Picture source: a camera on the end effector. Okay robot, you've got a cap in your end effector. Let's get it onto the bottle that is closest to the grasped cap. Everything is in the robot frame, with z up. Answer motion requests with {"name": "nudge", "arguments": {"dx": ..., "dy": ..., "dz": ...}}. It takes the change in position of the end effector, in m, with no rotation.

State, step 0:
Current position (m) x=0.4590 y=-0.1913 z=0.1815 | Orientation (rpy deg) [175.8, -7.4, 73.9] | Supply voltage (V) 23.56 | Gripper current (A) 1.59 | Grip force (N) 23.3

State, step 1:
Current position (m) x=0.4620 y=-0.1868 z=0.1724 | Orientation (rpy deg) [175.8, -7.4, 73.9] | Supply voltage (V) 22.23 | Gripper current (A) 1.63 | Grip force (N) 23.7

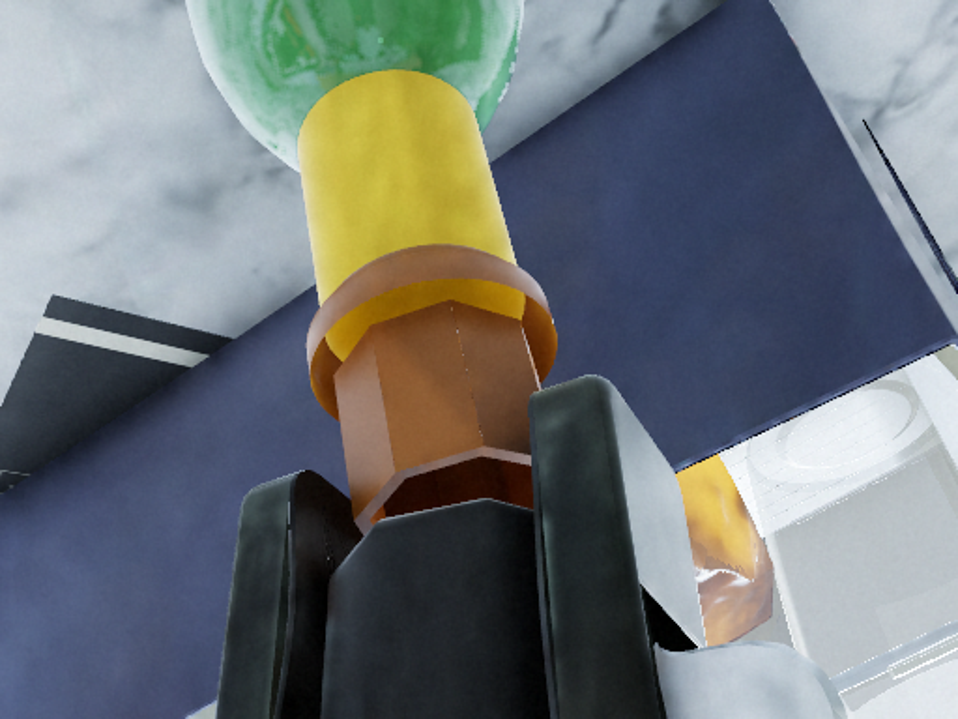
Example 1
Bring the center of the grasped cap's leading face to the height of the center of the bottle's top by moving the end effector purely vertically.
{"name": "nudge", "arguments": {"dx": 0.0000, "dy": 0.0000, "dz": -0.0062}}
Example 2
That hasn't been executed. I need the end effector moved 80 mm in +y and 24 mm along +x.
{"name": "nudge", "arguments": {"dx": 0.0240, "dy": 0.0800, "dz": 0.0000}}
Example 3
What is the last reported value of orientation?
[175.8, -7.4, 73.9]
